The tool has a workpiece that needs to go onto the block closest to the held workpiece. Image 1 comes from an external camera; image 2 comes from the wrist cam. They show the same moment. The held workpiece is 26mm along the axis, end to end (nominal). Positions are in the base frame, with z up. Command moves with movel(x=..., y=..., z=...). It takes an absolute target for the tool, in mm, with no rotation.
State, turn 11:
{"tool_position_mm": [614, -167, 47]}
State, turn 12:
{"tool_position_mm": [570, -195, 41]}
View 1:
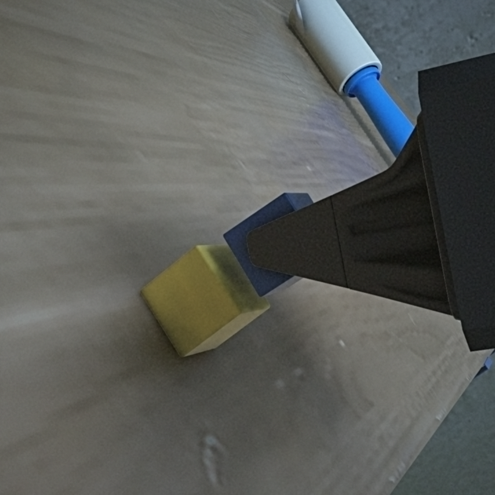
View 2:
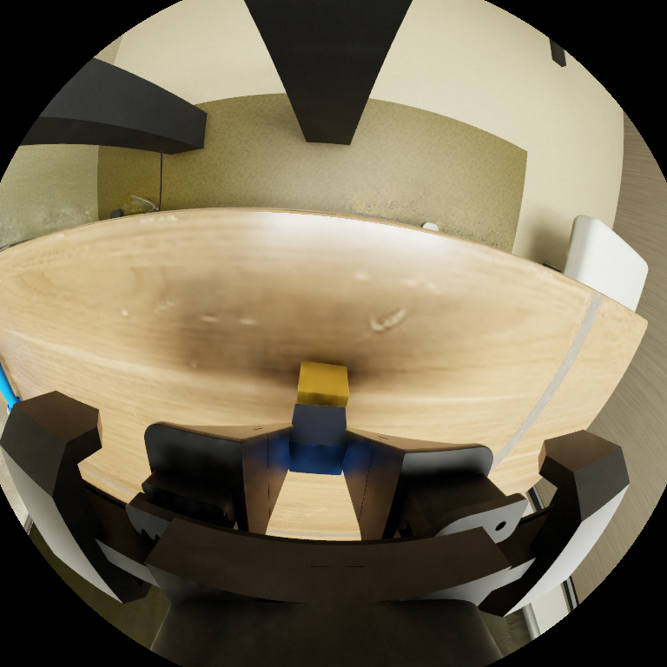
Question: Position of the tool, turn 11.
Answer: [614, -167, 47]
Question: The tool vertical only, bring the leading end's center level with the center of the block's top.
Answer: movel(x=570, y=-195, z=33)
